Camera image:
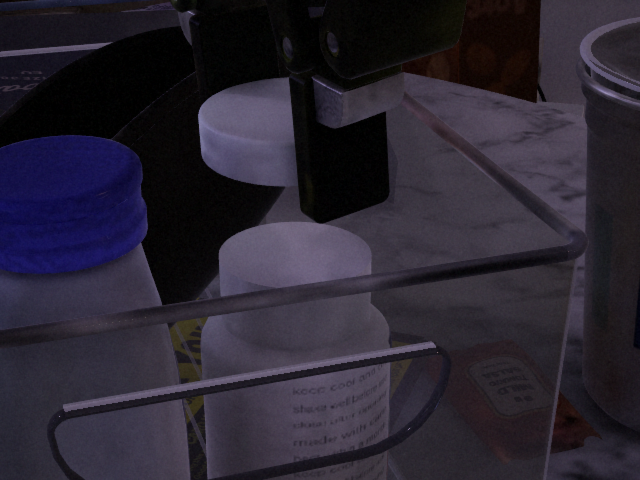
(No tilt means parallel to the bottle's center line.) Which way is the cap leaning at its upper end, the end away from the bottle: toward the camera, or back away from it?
Toward the camera
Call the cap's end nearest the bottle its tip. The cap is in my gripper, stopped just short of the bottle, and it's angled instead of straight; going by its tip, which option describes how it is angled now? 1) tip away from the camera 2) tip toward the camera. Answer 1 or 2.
1
